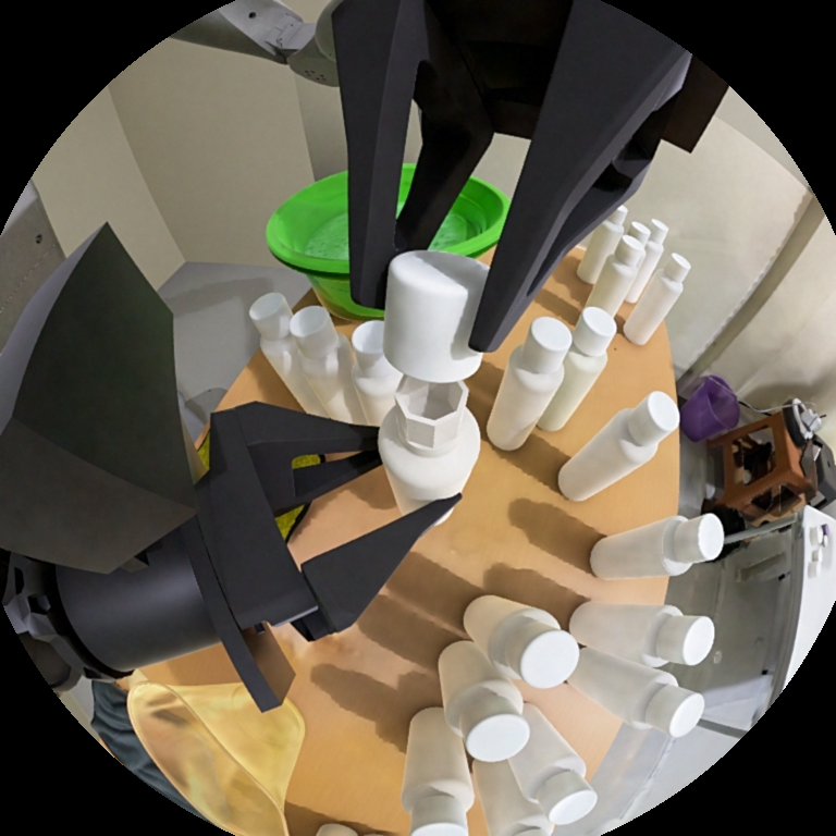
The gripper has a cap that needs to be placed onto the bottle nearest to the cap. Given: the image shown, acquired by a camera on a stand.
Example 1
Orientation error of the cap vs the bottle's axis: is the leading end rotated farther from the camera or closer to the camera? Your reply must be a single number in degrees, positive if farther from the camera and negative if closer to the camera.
-15

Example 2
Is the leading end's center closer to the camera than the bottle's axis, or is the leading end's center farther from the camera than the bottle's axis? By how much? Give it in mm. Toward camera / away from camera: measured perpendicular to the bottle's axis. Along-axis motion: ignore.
Farther, 6.5 mm

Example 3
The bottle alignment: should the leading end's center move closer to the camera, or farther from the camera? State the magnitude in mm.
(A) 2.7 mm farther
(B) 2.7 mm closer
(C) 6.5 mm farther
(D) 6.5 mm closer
D

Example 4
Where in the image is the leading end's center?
[431, 350]

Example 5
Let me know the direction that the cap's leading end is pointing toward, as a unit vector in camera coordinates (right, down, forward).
[-0.12, 0.67, 0.74]

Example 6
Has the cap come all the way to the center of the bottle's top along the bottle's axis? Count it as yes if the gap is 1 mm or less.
No

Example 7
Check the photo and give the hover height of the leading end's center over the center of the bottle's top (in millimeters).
9.4 mm

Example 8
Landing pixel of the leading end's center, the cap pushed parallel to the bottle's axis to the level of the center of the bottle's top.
[431, 372]
